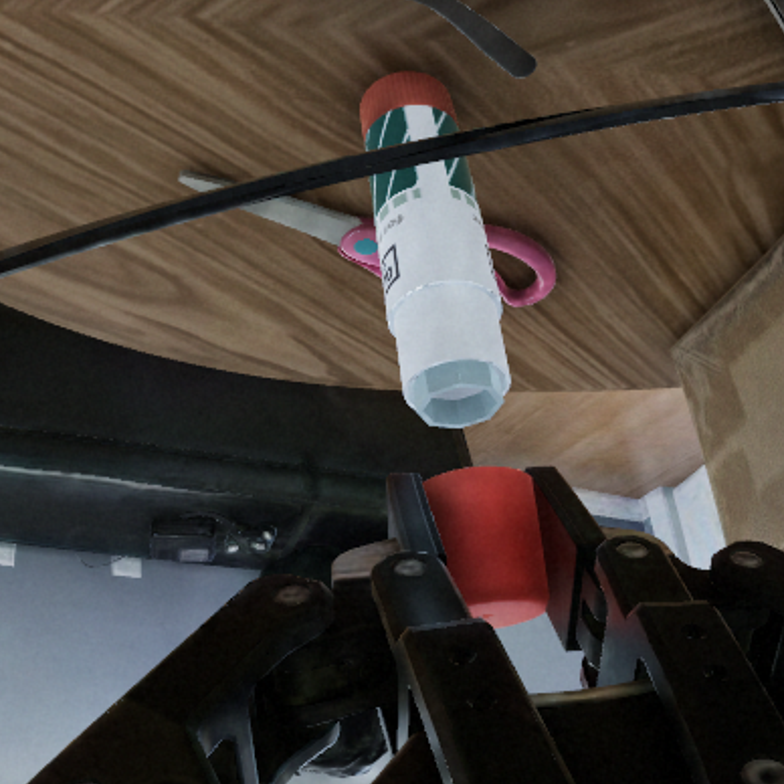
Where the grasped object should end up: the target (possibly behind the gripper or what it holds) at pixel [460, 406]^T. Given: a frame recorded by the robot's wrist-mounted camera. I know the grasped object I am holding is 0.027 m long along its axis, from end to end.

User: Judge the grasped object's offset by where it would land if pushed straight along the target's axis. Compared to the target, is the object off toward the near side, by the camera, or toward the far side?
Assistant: Toward the far side, 4 mm.
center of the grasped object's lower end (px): (472, 492)
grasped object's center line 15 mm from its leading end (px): (481, 561)
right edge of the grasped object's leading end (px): (534, 483)
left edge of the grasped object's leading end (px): (409, 501)
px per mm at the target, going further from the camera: 2.4
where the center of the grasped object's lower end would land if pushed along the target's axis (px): (460, 415)
